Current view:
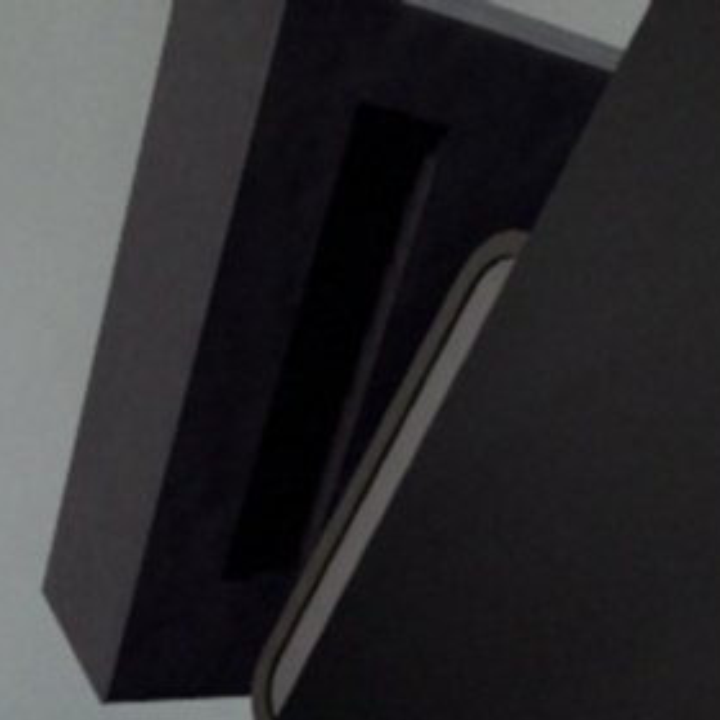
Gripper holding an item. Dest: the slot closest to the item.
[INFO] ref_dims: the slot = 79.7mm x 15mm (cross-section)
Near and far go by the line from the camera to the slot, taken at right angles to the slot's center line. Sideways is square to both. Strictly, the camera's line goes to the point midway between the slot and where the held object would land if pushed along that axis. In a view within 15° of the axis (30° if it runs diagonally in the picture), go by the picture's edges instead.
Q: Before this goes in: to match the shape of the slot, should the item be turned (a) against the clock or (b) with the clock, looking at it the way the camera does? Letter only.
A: a

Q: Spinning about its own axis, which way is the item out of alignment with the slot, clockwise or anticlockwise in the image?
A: It's out clockwise.

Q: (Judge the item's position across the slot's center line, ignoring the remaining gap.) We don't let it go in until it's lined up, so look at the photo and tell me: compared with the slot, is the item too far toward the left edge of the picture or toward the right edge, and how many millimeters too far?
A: Toward the left edge, 4.4 mm

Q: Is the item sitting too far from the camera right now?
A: No

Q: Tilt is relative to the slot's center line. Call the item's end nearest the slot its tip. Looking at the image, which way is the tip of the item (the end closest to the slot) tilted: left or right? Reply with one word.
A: left
